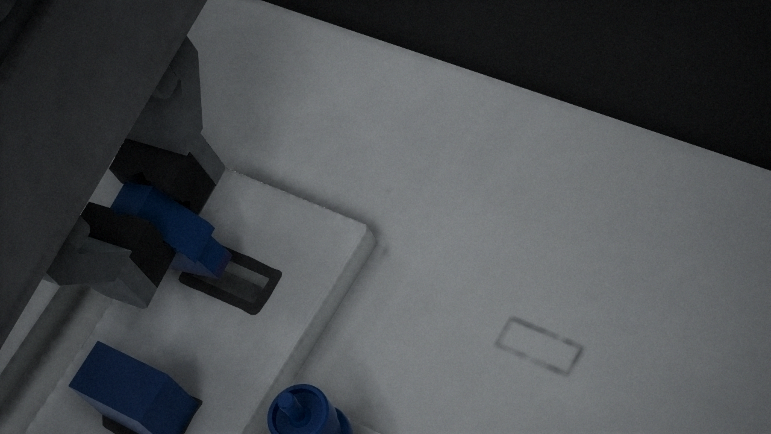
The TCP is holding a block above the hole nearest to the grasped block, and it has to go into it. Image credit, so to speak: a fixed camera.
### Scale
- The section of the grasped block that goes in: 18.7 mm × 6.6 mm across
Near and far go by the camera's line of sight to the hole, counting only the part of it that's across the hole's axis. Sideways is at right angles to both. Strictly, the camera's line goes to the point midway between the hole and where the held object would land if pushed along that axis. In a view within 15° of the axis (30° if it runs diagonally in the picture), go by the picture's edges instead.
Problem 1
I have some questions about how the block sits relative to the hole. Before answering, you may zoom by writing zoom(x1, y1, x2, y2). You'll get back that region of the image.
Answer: zoom(90, 140, 310, 360)
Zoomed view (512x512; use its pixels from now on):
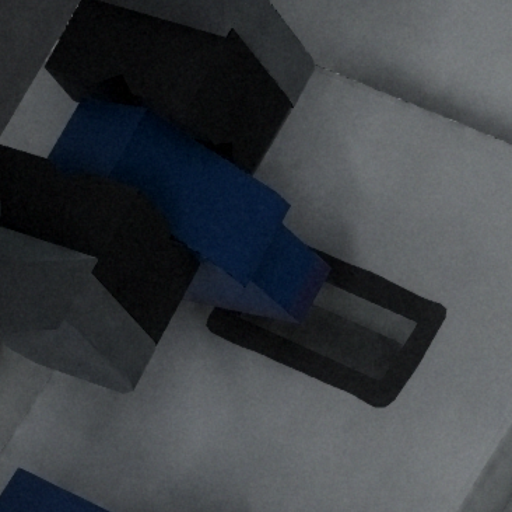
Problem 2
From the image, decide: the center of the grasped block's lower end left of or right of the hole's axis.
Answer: left
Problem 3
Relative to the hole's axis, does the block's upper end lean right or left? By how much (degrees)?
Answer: 7 deg left
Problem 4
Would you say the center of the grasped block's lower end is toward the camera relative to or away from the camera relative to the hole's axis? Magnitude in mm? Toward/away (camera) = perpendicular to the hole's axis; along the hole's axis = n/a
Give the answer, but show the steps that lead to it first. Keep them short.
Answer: Leading end at [254, 283], hole at [326, 317]
Gap along the axis ≈ 3.8 mm
Pushed straight in, it lands at [268, 300]
Its miss has a component of 49.7 px away from the camera
Scale that way ≈ 7.94 px/mm
Offset = 49.7 / 7.94 = 6.3 mm
Answer: 6.3 mm away
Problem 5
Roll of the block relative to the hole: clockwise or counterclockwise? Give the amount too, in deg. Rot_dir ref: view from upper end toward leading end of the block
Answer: 5 deg counterclockwise
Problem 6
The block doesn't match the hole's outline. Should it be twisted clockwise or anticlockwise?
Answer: clockwise
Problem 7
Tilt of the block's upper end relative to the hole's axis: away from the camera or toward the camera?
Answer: away
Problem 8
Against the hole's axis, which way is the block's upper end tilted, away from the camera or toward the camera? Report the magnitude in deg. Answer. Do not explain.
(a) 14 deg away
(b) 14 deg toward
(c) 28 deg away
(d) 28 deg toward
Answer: a
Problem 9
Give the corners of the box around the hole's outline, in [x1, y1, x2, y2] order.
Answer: [233, 254, 420, 382]
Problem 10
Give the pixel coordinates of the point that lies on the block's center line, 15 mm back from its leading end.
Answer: [164, 205]
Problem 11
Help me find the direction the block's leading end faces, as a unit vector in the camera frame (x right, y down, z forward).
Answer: [0.51, 0.53, 0.68]
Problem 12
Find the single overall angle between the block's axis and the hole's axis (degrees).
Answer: 15
